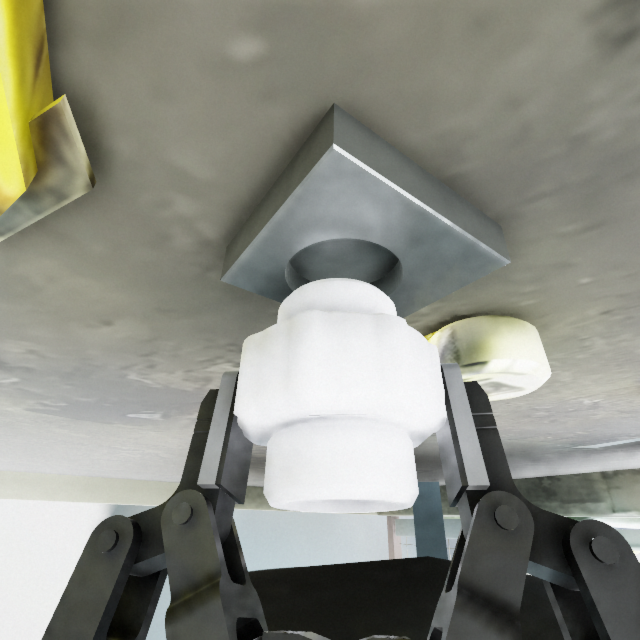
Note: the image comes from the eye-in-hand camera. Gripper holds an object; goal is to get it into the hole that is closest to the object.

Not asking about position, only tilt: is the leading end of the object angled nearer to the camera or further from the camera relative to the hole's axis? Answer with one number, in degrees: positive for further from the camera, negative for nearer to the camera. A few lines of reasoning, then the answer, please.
If it were straight, the object would be seen about 60° from end-on
It's seen about 56° from end-on
Its back end leans 60 - 56 = 4° nearer to the camera, so its leading end points further from the camera
Answer: 4
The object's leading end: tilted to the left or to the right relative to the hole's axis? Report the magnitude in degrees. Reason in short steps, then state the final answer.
Leading end at (336, 311)
50 mm back along its center line: (339, 450)
If it were straight, that would be at (335, 452)
The difference has a component of 3.7 px to the right
At about 3.31 px/mm, that's 3.7 / 3.31 = 1.1 mm
Its back end leans asin(1.1 / 50) = 1° that way, so its leading end points to the left
Answer: 1° left
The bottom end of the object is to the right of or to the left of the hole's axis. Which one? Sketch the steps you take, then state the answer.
Leading end at (336, 311), hole at (343, 277)
Gap along the axis ≈ 13.6 mm
Pushed straight in, it lands at (336, 281)
Its miss has a component of 6.6 px to the left
Scale that way ≈ 2.59 px/mm
Offset = 6.6 / 2.59 = 2.5 mm
Answer: Left
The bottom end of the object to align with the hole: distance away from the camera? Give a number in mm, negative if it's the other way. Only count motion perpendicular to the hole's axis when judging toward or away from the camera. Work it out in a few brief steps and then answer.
Leading end at (336, 311), hole at (343, 277)
Gap along the axis ≈ 13.6 mm
Pushed straight in, it lands at (336, 281)
Its miss has a component of 3.1 px further from the camera
Scale that way ≈ 1.5 px/mm
Offset = 3.1 / 1.5 = 2.1 mm
Answer: -2.1
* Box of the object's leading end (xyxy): [281, 276, 392, 338]
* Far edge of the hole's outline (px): (343, 307)
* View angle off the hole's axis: 55°
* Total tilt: 4°
